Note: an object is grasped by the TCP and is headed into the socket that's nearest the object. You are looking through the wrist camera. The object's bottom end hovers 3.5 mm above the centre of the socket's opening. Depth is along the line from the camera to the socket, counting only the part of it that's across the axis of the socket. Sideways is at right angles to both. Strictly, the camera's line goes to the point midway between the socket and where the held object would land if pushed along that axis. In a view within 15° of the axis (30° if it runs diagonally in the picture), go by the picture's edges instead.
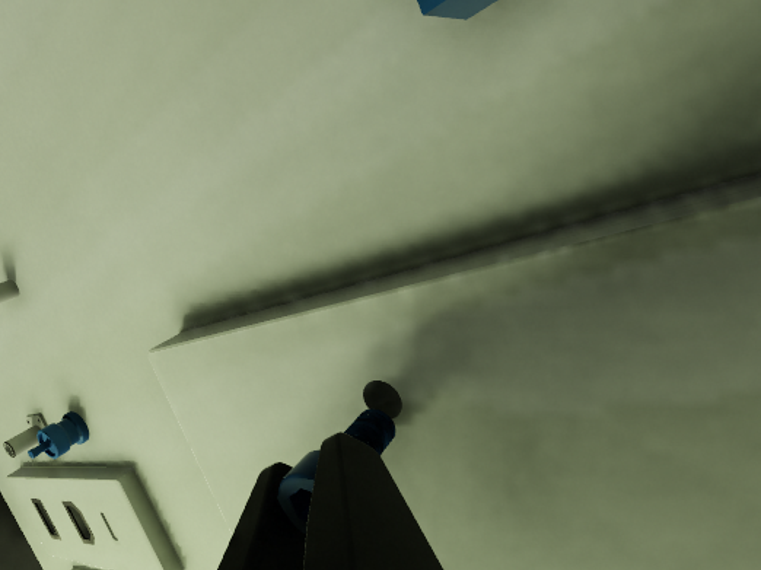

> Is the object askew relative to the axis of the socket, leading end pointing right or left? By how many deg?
1° left

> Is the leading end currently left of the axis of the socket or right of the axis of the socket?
right

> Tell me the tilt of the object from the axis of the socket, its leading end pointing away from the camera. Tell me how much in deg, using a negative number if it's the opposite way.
5

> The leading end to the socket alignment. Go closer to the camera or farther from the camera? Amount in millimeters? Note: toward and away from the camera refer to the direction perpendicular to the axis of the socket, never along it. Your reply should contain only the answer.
2.9 mm closer
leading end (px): (377, 425)
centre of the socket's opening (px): (381, 400)
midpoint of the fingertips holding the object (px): (318, 461)
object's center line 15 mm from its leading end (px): (345, 464)
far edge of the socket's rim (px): (371, 411)
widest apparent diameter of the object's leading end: 41 px
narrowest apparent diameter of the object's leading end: 30 px
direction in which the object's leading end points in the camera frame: [0.51, -0.32, 0.80]
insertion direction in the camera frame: [0.56, -0.37, 0.75]
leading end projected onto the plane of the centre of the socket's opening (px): (385, 416)
